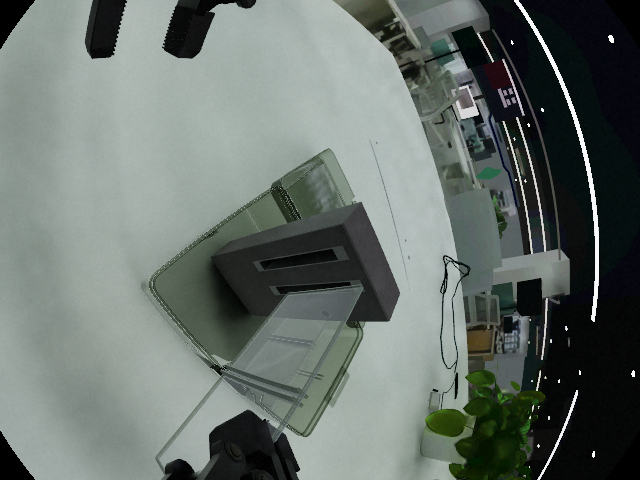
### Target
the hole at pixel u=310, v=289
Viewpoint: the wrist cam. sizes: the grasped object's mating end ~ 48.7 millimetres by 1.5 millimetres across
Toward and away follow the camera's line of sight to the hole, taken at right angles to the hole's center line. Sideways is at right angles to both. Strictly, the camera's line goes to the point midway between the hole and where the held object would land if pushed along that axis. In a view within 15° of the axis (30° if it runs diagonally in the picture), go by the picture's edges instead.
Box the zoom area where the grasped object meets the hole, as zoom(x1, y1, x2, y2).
zoom(180, 140, 520, 480)
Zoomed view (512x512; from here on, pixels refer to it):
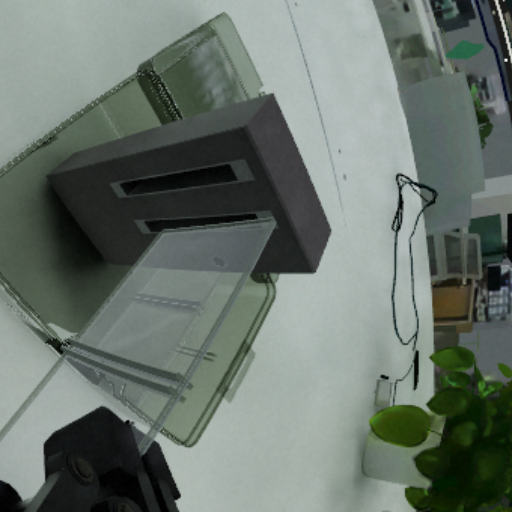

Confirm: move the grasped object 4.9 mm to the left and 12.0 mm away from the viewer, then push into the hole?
Not yet. Turn the grasped object 2.9 degrees clockwise, as seen from its rear end. Then make that move, and slide it straight in.

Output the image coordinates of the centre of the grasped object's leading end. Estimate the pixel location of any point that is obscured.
[212, 226]

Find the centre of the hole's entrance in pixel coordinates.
[196, 224]

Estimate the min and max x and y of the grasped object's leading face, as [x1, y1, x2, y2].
[161, 216, 277, 233]

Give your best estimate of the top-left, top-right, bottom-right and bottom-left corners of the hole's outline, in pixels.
[143, 220], [255, 213], [262, 227], [151, 232]

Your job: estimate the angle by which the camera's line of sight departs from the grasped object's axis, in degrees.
53.8

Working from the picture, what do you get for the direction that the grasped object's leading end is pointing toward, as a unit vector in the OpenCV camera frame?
[0.45, -0.54, 0.71]

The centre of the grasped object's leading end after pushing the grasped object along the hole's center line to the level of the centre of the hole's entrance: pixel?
[219, 216]

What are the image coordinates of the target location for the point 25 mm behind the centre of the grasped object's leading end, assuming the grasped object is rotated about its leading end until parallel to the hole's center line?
[172, 283]
